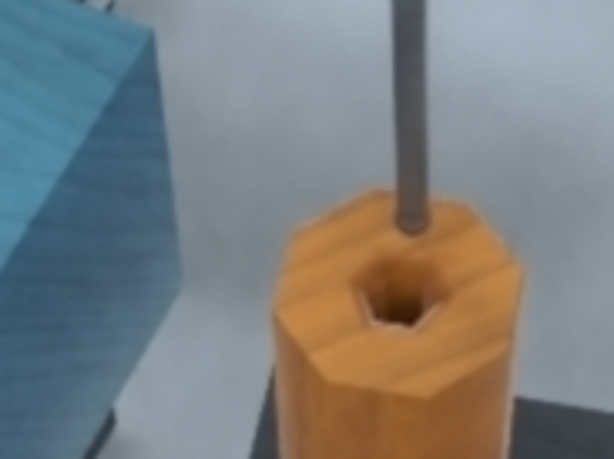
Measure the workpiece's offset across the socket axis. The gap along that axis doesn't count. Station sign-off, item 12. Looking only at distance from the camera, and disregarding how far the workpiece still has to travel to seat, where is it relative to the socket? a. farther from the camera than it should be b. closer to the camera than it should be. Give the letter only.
a

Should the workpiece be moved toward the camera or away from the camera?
toward the camera

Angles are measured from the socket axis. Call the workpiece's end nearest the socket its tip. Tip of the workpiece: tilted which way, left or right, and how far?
2° to the right

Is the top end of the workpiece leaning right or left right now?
Left

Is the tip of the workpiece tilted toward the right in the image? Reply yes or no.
yes

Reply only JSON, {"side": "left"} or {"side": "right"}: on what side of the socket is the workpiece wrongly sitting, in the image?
{"side": "right"}
